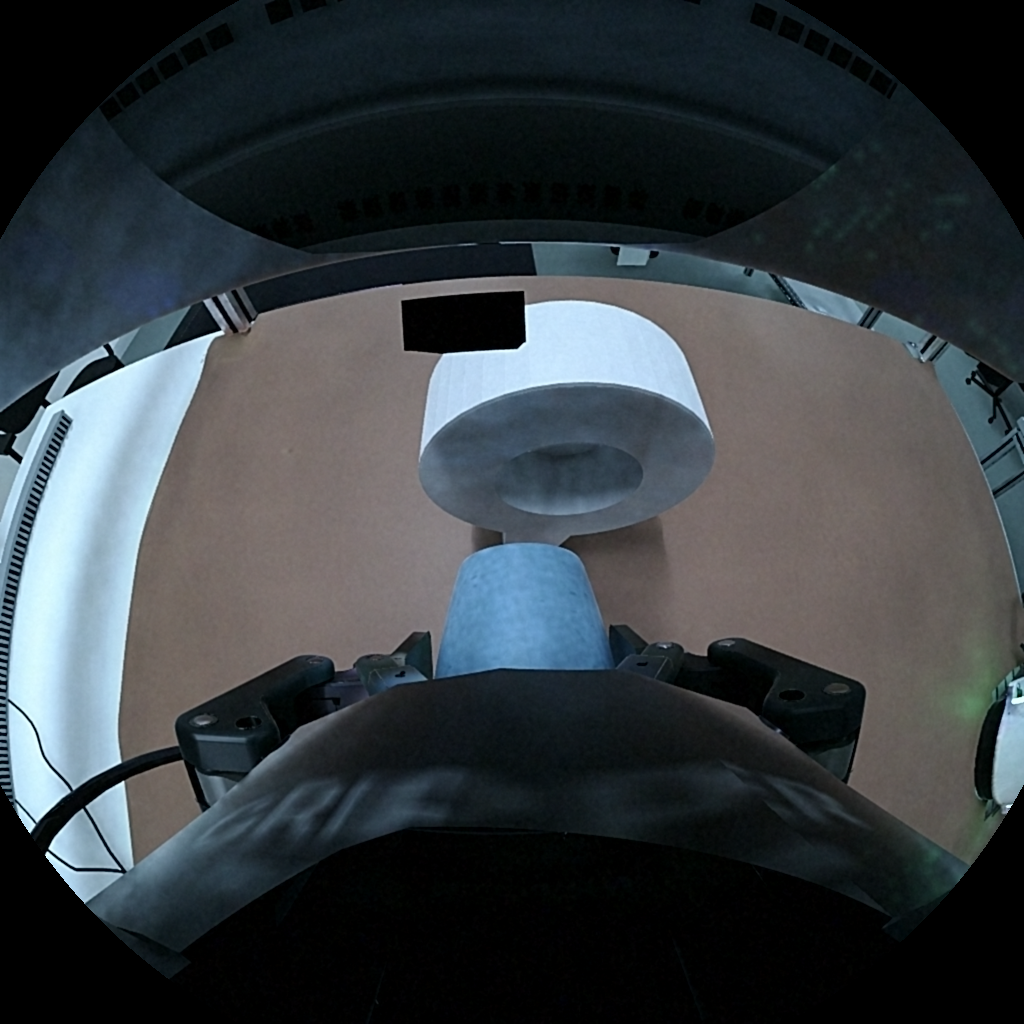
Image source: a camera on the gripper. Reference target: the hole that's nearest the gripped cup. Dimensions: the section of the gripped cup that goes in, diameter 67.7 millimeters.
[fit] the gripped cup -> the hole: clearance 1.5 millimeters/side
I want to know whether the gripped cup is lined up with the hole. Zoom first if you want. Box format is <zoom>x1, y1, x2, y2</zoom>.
<zoom>350, 380, 750, 780</zoom>
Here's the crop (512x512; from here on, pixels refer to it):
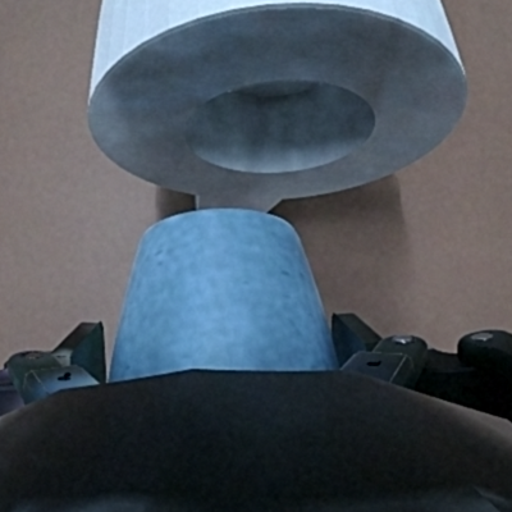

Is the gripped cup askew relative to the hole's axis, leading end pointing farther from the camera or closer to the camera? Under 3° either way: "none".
farther

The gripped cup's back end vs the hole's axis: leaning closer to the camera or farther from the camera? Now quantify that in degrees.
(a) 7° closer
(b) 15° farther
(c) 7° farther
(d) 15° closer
a

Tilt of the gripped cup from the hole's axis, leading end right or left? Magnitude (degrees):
left, 1°

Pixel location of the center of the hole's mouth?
[280, 133]

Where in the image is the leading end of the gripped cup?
[219, 241]

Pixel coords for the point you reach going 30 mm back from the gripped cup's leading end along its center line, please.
[222, 328]

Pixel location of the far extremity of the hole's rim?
[277, 172]

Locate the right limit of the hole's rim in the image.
[373, 129]

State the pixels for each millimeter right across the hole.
2.7

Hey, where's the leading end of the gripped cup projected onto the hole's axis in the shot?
[288, 239]

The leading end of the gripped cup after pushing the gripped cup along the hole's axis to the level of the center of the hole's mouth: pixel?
[216, 135]
